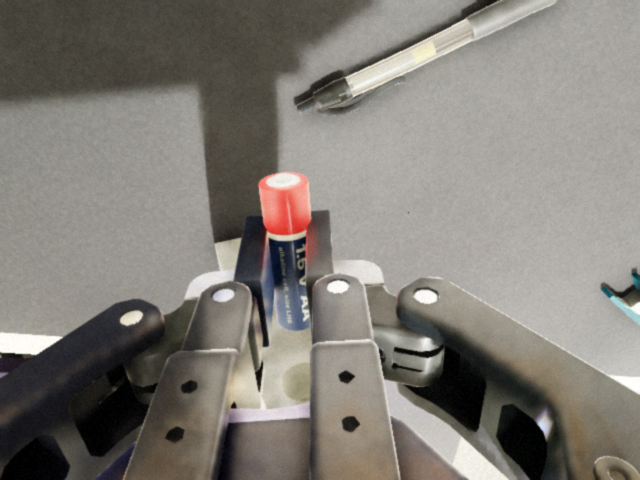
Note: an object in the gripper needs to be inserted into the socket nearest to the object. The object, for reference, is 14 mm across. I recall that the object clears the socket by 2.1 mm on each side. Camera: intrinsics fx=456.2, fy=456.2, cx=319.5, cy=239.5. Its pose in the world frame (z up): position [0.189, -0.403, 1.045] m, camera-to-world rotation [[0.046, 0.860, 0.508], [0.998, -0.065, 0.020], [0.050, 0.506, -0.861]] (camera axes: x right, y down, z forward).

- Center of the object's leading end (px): (297, 318)
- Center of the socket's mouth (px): (306, 381)
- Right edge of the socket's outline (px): (331, 378)
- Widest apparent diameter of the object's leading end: 42 px
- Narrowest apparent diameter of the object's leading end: 26 px
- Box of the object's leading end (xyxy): [276, 305, 318, 332]
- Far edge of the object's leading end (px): (296, 305)
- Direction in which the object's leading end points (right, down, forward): [0.06, 0.87, 0.49]
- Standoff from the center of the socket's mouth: 27.8 mm
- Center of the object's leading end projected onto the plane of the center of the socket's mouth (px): (304, 377)
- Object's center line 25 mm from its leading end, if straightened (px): (291, 255)
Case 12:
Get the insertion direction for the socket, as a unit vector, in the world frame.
[1.00, 0.01, 0.00]
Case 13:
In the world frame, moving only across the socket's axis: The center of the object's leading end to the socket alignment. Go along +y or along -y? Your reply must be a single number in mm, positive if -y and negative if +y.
-0.7
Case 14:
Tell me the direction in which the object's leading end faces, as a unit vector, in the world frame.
[1.00, 0.01, 0.02]
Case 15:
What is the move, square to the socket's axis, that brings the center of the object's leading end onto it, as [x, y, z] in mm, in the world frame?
[0.0, 0.7, 1.9]
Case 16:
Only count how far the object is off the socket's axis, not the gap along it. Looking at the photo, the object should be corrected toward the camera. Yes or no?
Yes
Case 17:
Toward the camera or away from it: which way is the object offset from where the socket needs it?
Away
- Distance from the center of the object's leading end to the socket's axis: 2.0 mm
